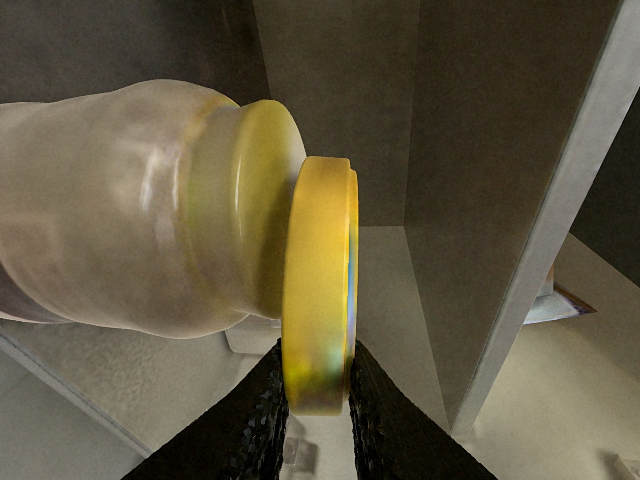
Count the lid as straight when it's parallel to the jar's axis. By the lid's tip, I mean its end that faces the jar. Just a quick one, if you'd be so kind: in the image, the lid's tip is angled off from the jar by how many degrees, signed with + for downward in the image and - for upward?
-2°
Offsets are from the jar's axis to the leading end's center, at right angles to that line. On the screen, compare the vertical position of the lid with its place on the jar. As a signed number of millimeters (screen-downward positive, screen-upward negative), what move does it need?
-34.4 mm
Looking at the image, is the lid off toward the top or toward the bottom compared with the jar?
It's off toward the bottom of the image.
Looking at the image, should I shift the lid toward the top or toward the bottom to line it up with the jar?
Shift it toward the top of the image.
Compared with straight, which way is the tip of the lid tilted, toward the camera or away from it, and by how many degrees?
Toward the camera, 6°
